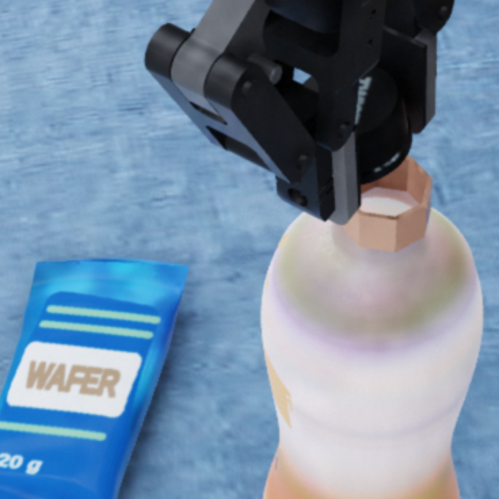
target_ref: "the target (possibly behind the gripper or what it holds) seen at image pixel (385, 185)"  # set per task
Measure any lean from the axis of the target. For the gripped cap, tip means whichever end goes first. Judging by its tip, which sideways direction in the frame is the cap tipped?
Right

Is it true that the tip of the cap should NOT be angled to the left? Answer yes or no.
no

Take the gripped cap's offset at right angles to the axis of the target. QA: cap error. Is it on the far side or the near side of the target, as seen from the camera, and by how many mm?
Near side, 2.6 mm

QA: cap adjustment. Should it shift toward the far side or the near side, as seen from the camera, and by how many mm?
Far side, 2.6 mm

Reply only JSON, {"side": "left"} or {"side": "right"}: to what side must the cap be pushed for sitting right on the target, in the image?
{"side": "right"}

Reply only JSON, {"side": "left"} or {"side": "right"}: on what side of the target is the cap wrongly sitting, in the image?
{"side": "left"}

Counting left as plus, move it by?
-9.2 mm
